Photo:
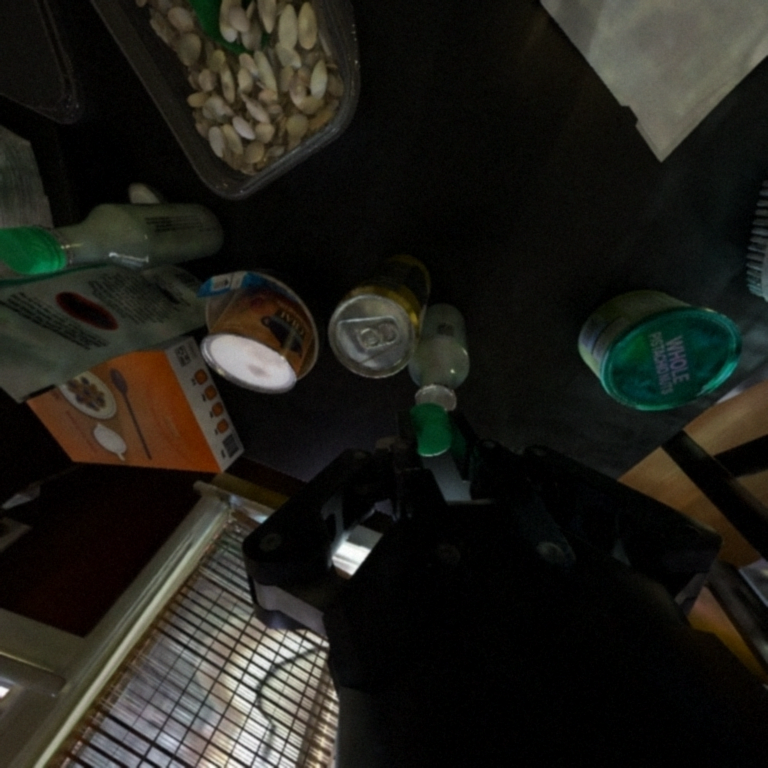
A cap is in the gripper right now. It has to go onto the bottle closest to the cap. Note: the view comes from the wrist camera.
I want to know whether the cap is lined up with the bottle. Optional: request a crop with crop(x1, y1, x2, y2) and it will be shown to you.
crop(390, 370, 490, 470)
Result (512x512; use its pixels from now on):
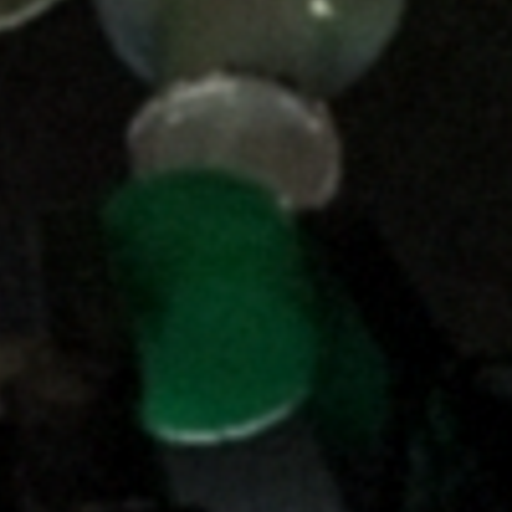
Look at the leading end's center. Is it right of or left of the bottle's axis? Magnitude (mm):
Left, 4.5 mm
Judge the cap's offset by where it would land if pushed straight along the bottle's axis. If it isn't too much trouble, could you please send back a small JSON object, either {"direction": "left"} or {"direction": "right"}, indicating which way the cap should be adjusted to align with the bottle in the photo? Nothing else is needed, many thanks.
{"direction": "right"}
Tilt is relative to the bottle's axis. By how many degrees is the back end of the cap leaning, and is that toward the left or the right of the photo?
12.1°, toward the right.
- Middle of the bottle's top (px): (227, 237)
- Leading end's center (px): (186, 250)
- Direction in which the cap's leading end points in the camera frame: [-0.02, -0.55, 0.83]
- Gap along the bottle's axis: 4.4 mm
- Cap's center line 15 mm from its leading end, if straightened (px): (177, 335)
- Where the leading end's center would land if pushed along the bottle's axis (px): (189, 228)
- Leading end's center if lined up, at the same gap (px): (225, 260)
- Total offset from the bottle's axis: 4.6 mm
